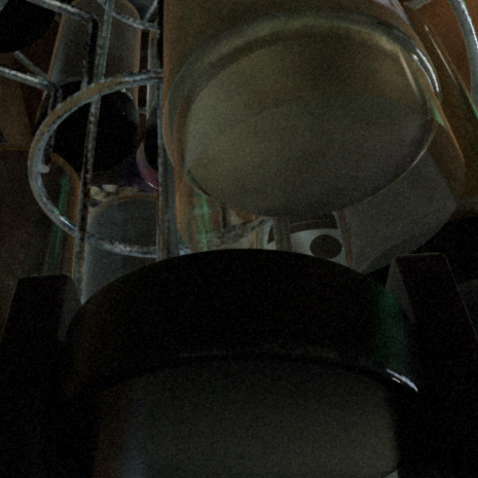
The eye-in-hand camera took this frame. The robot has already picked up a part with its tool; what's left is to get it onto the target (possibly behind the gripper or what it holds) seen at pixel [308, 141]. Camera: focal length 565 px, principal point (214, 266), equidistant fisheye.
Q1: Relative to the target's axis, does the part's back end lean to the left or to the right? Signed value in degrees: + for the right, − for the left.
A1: -1.9

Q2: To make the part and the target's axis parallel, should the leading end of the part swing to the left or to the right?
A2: left

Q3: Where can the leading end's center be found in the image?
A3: (239, 368)

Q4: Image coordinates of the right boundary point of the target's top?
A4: (428, 125)

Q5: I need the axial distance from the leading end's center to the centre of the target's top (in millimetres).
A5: 31.3

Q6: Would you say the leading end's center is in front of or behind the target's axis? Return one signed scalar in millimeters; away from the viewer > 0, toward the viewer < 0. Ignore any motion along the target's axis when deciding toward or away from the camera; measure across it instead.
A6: +6.5

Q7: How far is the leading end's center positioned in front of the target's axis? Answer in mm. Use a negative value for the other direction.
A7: -6.5

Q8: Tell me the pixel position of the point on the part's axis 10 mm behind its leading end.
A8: (241, 439)

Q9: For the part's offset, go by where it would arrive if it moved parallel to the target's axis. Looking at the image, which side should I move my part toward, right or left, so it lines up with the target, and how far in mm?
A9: Right, 14.1 mm

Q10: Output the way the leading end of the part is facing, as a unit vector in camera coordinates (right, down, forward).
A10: [0.00, -0.74, 0.67]

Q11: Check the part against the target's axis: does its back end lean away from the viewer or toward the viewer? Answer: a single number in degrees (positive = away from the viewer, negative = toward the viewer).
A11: -10.1

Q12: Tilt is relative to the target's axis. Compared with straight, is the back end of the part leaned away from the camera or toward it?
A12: Toward the camera

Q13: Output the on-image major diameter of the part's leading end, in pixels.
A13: 349

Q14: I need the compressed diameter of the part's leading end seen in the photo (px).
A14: 194

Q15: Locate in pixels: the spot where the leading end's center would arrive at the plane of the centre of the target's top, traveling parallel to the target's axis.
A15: (222, 184)
